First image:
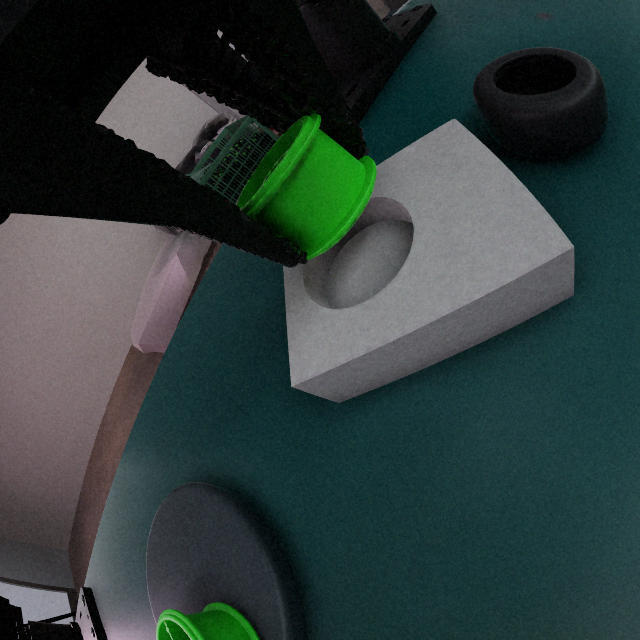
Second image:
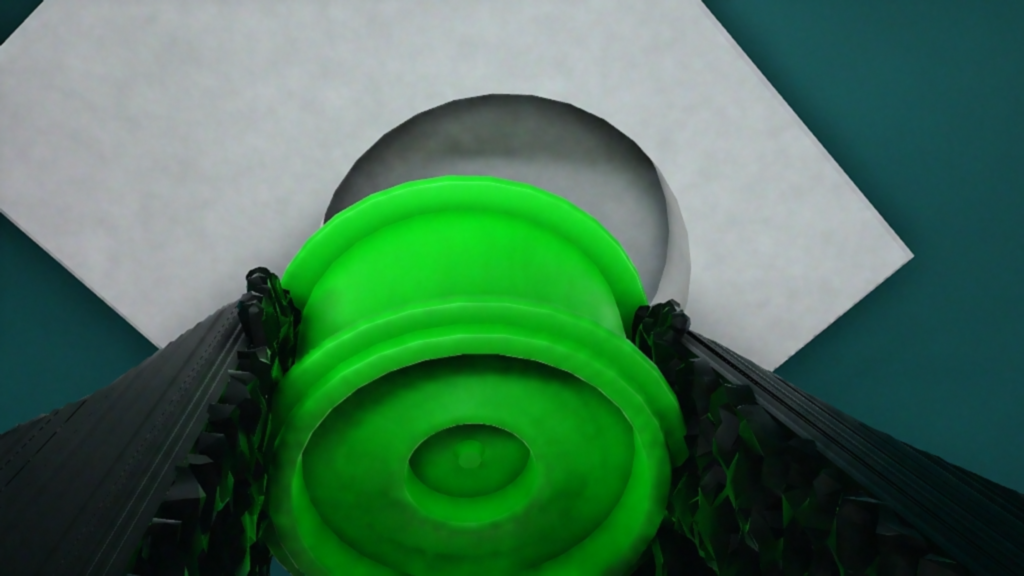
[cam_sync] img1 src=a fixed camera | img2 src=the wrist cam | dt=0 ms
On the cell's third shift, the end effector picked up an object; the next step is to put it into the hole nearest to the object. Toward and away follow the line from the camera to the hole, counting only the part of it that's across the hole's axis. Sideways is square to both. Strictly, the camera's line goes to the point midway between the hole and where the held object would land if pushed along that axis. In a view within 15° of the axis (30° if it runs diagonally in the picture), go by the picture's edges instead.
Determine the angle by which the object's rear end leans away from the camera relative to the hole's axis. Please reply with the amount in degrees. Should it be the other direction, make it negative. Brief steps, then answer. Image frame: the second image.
Leading end at (460, 333)
20 mm back along its center line: (471, 482)
If it were straight, that would be at (466, 436)
The difference has a component of 49.7 px farther from the camera
At about 11.46 px/mm, that's 49.7 / 11.46 = 4.3 mm
Its rear end leans asin(4.3 / 20) = 12° that way, so its leading end points closer to the camera
=> 12
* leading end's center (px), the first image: (333, 209)
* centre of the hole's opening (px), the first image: (353, 248)
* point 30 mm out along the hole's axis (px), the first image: (281, 183)
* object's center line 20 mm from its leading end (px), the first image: (273, 167)
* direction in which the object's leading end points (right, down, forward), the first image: [0.76, 0.41, 0.51]
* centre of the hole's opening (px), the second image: (503, 280)
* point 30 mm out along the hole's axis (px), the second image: (526, 415)
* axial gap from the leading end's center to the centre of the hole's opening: 12.3 mm
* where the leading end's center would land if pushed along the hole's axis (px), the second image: (457, 285)
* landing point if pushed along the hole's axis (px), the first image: (359, 234)

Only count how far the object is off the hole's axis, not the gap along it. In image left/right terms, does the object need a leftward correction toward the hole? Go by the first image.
Yes

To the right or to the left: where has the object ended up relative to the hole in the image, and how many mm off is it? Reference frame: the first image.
To the right, 4.0 mm
